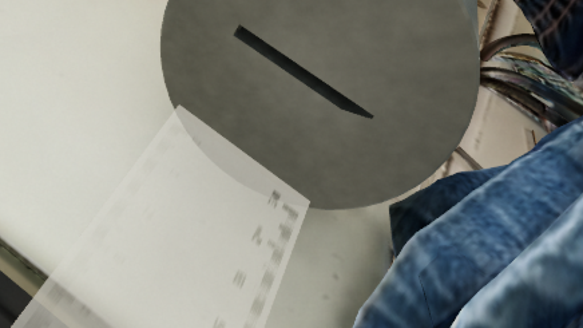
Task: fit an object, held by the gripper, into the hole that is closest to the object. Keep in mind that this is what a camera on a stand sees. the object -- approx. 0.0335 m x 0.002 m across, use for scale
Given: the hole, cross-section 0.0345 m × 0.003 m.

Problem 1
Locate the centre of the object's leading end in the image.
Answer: (242, 155)
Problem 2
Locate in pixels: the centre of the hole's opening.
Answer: (301, 74)
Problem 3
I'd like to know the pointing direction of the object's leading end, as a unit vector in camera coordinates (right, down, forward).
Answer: [0.39, -0.54, 0.74]
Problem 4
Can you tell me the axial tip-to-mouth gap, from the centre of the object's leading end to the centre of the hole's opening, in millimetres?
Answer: 15.5
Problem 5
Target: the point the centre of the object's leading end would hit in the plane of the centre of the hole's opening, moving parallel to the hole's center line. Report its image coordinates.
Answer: (264, 122)
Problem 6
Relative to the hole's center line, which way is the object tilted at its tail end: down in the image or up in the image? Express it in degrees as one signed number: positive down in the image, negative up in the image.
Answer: 10.5
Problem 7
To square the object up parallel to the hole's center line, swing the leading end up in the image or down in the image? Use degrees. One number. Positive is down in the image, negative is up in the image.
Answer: 10.5
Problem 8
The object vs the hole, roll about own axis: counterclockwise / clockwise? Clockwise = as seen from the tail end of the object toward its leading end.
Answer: clockwise
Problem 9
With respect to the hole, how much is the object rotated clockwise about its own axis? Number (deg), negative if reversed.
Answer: 5.5
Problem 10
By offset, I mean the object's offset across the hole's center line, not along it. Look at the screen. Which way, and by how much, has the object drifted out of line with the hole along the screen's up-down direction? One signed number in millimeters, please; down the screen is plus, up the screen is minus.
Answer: +13.3 mm
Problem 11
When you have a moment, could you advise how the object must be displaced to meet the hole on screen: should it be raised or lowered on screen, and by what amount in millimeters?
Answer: Raised, 13.3 mm
